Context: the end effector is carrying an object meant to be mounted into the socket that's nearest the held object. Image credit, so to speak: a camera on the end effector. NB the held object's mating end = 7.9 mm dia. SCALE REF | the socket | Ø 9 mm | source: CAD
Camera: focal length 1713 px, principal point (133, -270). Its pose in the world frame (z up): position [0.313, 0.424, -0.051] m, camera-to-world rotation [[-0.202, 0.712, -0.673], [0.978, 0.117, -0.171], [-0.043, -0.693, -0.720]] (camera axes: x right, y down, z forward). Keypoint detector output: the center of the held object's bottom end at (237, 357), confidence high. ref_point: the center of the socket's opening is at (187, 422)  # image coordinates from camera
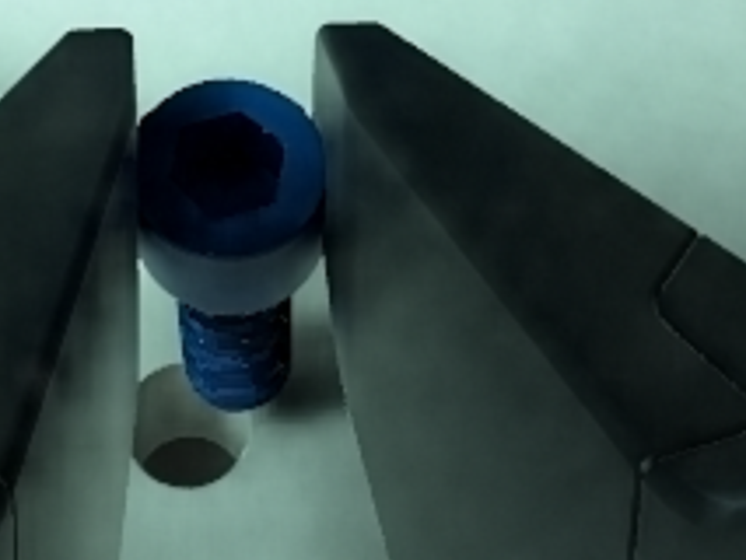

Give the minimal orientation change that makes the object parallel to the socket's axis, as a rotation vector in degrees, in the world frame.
[-1, 0, 0]
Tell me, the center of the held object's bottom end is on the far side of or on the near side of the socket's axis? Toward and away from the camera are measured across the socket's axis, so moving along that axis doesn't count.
Far side
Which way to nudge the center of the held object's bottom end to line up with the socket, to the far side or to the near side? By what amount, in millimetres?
Near side, 3.1 mm
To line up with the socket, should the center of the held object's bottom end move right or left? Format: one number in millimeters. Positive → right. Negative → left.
-3.8
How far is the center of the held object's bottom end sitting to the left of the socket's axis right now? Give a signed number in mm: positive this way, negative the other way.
-3.8
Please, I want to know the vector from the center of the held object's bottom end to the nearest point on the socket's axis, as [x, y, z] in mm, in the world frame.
[3.7, -3.1, 0.0]
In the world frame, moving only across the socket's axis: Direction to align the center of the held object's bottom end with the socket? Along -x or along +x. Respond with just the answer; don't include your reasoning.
+x
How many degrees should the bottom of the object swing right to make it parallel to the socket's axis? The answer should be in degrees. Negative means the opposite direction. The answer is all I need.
-1
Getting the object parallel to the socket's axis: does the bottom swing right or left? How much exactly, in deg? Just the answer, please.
Left, 1°
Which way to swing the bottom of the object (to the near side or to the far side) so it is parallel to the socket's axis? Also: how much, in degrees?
0°
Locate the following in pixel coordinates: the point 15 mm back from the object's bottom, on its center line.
(232, 261)
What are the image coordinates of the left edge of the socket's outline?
(124, 423)
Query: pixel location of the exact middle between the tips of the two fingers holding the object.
(207, 104)
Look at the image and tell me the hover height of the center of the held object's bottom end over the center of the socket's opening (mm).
4.1 mm
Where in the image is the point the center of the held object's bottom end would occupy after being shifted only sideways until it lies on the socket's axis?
(185, 399)
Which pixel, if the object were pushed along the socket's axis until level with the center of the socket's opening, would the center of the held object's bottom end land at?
(237, 381)
